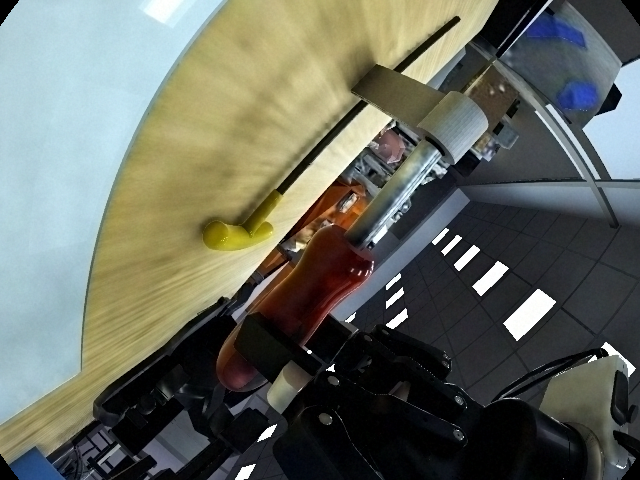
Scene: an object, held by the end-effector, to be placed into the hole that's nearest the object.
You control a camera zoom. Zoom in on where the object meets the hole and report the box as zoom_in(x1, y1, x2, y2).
zoom_in(360, 100, 480, 220)
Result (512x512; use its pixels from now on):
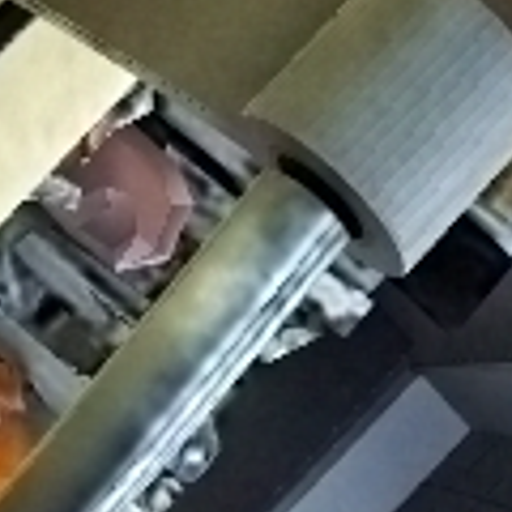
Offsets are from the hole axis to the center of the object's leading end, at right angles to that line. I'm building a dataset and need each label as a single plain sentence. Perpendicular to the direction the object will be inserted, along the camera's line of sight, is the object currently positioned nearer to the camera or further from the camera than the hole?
It is positioned nearer to the camera.
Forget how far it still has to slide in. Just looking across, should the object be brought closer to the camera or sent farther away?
farther away
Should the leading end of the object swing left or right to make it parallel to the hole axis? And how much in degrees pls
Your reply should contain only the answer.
right, 4 deg
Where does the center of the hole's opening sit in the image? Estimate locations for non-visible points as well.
(320, 196)
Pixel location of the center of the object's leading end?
(307, 203)
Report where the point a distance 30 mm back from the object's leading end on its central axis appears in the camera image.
(104, 447)
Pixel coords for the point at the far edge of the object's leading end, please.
(299, 212)
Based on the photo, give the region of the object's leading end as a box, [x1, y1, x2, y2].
[264, 166, 350, 240]
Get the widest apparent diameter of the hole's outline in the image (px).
118 px
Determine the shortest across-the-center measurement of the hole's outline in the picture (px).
28 px
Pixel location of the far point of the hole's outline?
(311, 206)
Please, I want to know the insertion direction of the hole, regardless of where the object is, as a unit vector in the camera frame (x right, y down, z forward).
[0.66, -0.69, -0.30]
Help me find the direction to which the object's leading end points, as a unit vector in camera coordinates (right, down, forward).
[0.61, -0.74, -0.30]
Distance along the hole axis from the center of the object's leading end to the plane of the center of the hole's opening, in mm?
2.1 mm
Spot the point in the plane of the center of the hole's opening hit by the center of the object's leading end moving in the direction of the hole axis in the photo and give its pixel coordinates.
(321, 188)
